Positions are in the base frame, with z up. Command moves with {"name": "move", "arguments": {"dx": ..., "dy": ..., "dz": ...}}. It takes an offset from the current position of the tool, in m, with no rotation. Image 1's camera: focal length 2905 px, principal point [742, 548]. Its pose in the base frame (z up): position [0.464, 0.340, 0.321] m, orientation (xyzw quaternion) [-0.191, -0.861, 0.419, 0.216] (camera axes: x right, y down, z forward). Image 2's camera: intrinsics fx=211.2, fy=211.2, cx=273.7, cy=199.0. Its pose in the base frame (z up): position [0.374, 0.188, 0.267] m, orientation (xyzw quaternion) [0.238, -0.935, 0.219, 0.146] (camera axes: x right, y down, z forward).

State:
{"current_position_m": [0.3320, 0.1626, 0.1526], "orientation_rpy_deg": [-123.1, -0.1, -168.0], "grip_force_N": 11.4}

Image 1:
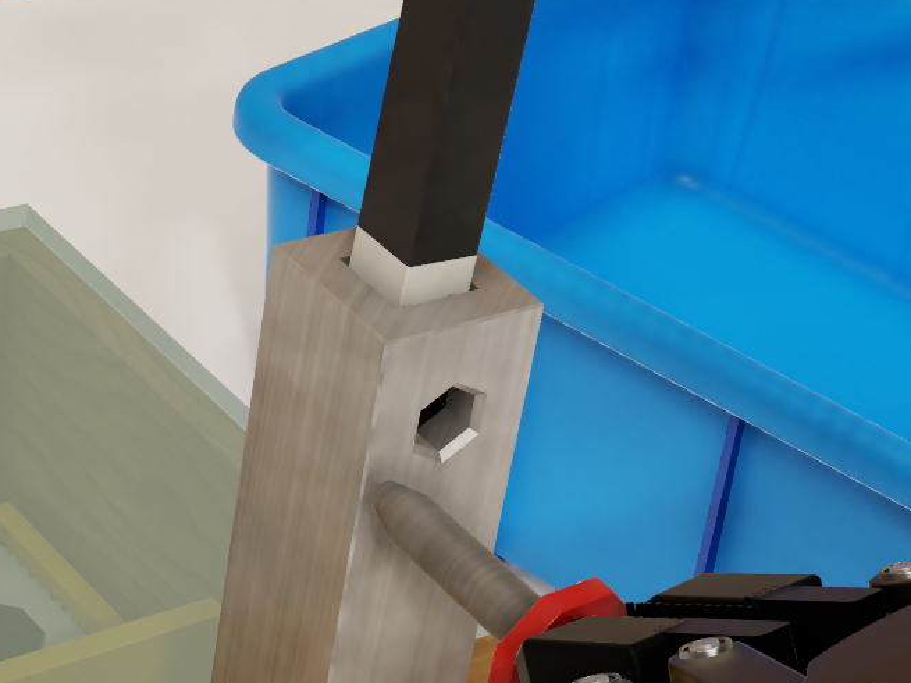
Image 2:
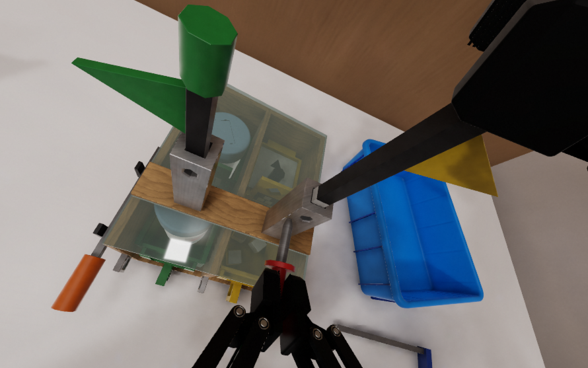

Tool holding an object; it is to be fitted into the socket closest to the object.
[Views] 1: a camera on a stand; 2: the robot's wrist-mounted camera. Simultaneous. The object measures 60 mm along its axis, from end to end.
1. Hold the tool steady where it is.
{"name": "move", "arguments": {"dx": 0.0000, "dy": 0.0000, "dz": 0.0000}}
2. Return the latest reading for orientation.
[-123.1, -0.1, -168.0]
